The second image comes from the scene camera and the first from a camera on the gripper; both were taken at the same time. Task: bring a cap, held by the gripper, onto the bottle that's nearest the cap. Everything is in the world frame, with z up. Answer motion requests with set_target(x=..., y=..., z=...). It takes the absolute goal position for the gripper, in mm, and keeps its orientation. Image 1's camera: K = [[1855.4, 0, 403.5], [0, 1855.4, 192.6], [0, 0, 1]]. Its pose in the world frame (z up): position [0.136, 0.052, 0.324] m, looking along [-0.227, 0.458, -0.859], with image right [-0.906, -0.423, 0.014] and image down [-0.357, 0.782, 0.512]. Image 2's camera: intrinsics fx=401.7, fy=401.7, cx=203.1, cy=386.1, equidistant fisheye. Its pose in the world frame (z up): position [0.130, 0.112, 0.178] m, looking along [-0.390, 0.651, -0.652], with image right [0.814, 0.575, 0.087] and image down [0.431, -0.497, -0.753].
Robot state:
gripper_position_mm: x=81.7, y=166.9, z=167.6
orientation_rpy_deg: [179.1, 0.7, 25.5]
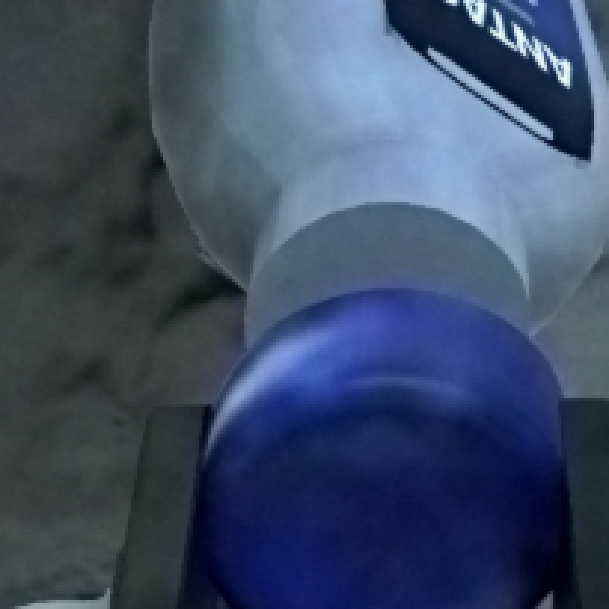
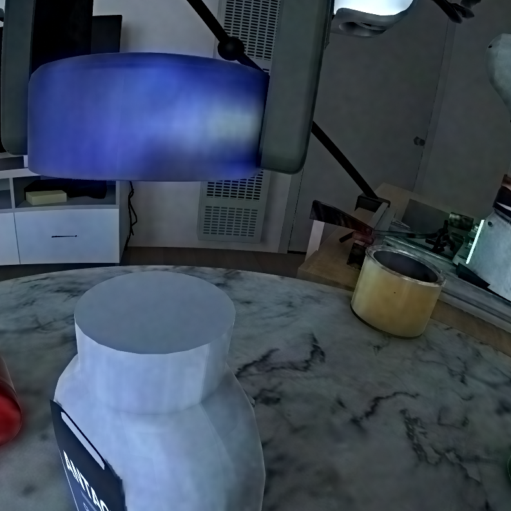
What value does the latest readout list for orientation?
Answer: [179.1, 0.7, 25.5]
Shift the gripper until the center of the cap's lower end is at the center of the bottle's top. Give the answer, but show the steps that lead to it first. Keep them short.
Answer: Now at x=81.7, y=166.9, z=167.6
Move by x=-4.1, y=8.4, z=-33.3
x: 81.7 - 4.1 = 77.6
y: 166.9 + 8.4 = 175.3
z: 167.6 - 33.3 = 134.3
=> set_target(x=77.6, y=175.3, z=134.3)
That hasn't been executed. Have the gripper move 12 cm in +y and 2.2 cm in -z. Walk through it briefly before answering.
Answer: Now at x=81.7, y=166.9, z=167.6
Move by x=0.0, y=120.0, z=-22.0
x: 81.7 + 0.0 = 81.7
y: 166.9 + 120.0 = 286.9
z: 167.6 - 22.0 = 145.6
=> set_target(x=81.7, y=286.9, z=145.6)
